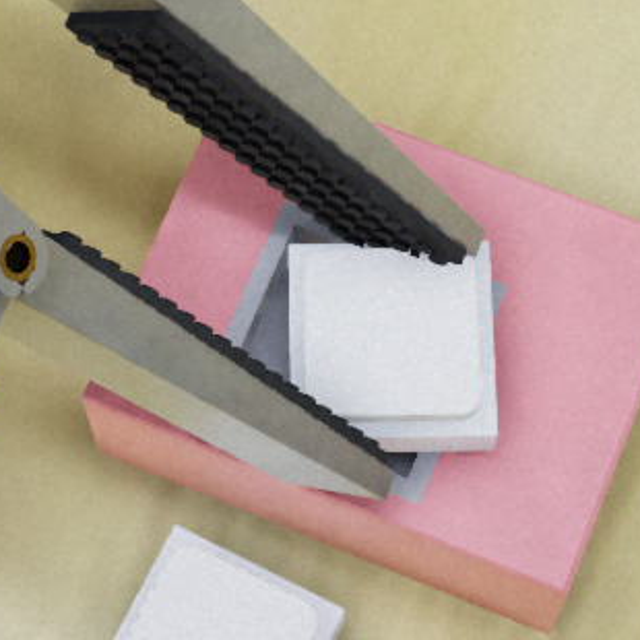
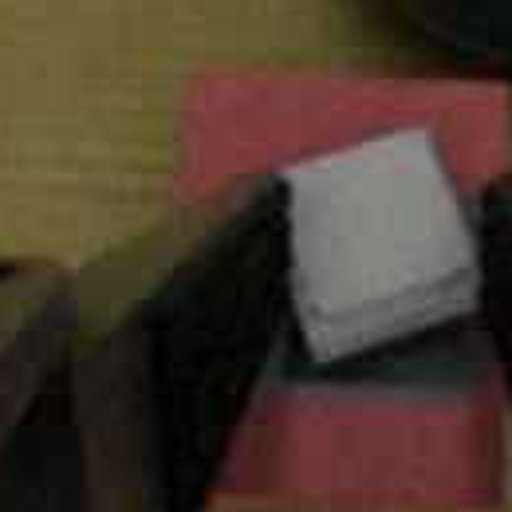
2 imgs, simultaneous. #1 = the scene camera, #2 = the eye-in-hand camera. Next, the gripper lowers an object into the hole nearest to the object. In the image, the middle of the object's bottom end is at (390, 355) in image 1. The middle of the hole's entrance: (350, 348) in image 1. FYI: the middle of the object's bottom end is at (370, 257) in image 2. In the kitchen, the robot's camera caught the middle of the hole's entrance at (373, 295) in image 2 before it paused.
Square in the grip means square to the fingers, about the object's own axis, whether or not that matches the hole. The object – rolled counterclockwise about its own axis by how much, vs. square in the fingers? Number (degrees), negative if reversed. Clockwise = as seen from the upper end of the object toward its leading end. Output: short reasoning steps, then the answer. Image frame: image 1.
Across its leading end, its midline runs from (290, 357) to (490, 353)
Square in the fingers, that would run from (297, 322) to (484, 389)
So it's rolled about 21° counterclockwise
So: 21

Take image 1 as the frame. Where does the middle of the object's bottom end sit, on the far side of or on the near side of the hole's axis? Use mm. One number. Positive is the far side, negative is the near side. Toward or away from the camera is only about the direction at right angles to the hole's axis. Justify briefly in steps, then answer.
Image 1: leading end at (390, 355), hole at (350, 348)
Image 2: leading end at (370, 257), hole at (373, 295)
Let g be the gap along the axis, d the offset away from image 1's camera, and s the offset to the right in image 1
s ≈ 6.4 mm
In image 1 it looks -0.9 mm out along the axis: 0.3 g + 0.95 d - 0.03 s = -0.9
In image 2 it looks 6.6 mm out along the axis: 0.39 g - 0.18 d + 0.9 s = 6.6
Solving: g = 1.6 mm, d = -1.2 mm
So: -1.2

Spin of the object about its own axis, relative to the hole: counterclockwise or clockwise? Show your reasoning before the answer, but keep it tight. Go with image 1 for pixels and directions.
Across its leading end, its midline runs from (290, 357) to (490, 353)
Matched to the hole, that would run from (298, 319) to (483, 392)
So it's rolled about 23° counterclockwise
So: counterclockwise
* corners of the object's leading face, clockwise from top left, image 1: (289, 263), (485, 259), (494, 451), (292, 454)
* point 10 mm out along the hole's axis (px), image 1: (350, 329)
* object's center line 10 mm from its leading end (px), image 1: (391, 337)
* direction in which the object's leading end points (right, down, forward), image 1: [0.04, 0.34, 0.94]
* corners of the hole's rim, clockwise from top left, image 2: (290, 209), (468, 216), (463, 387), (274, 379)
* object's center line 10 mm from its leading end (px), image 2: (369, 230)
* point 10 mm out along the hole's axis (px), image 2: (371, 271)
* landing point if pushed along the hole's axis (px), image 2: (371, 261)
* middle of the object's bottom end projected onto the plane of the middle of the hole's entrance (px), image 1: (390, 358)
